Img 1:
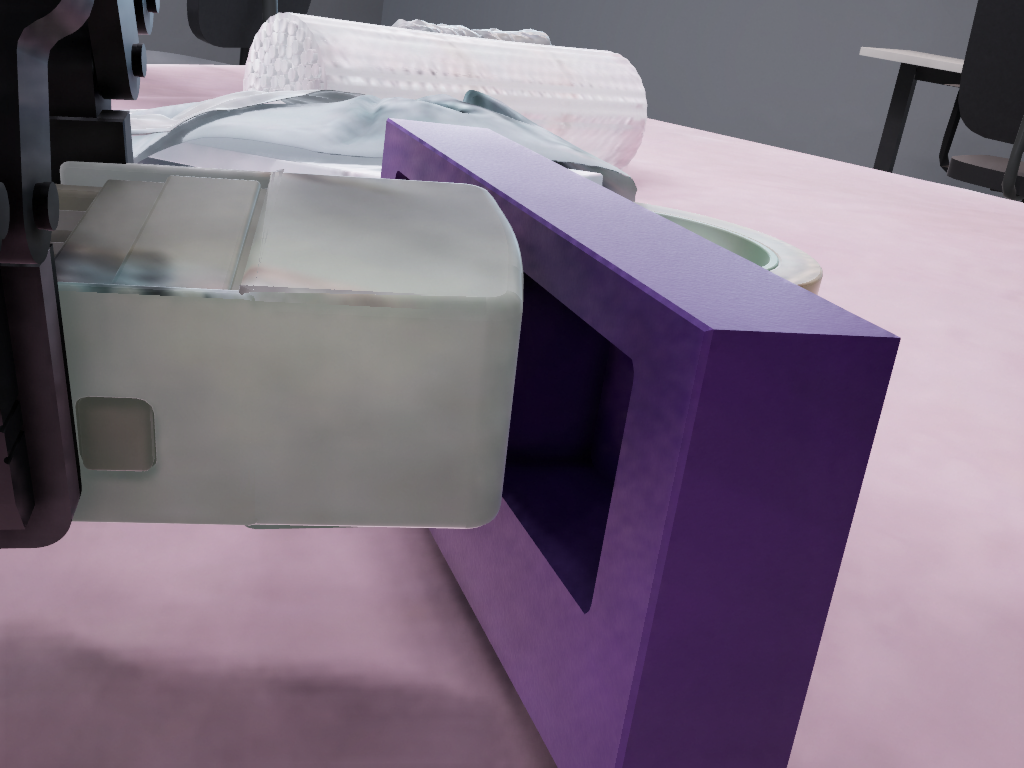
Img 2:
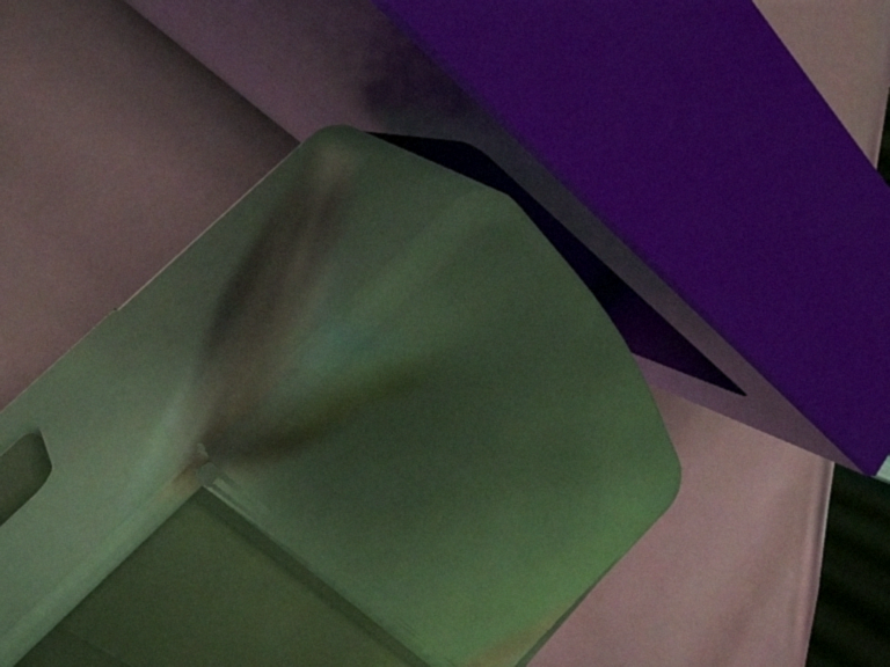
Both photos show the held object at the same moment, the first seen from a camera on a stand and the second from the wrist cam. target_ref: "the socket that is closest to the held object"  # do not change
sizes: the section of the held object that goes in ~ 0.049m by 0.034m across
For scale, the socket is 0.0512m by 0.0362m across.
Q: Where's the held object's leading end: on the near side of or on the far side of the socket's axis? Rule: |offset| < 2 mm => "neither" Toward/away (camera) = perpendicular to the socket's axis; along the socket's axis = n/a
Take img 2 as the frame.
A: Near side
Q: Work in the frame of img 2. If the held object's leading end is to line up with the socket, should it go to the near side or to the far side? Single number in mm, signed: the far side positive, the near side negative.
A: +11.2
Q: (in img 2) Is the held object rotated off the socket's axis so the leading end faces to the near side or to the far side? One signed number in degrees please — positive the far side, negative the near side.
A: +4
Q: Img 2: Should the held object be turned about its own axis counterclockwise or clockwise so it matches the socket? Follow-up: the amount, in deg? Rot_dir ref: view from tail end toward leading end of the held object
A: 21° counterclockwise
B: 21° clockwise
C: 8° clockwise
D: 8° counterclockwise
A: D
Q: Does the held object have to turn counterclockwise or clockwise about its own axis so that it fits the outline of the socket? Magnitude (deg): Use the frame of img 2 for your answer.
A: 8° counterclockwise
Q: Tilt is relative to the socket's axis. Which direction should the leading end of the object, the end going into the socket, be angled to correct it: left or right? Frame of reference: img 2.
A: left
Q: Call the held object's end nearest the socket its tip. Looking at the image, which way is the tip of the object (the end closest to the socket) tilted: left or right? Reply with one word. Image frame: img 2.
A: right
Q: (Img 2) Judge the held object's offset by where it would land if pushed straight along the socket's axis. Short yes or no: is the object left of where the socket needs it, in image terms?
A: No
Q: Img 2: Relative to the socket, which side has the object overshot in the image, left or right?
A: Right
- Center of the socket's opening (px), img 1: (543, 420)
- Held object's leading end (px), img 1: (509, 344)
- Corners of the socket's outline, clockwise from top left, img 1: (506, 257), (636, 363), (588, 619), (477, 461)
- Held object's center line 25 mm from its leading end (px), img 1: (338, 337)
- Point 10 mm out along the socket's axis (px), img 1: (479, 419)
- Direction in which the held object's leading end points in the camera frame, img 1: [0.99, 0.04, 0.14]
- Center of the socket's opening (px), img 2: (539, 261)
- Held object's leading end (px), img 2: (533, 285)
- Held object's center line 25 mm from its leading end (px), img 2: (372, 442)
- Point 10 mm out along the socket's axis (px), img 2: (495, 327)
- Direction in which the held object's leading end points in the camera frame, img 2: [0.71, -0.69, 0.13]
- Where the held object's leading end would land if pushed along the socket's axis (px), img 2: (557, 249)
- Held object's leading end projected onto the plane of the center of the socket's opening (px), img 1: (540, 345)
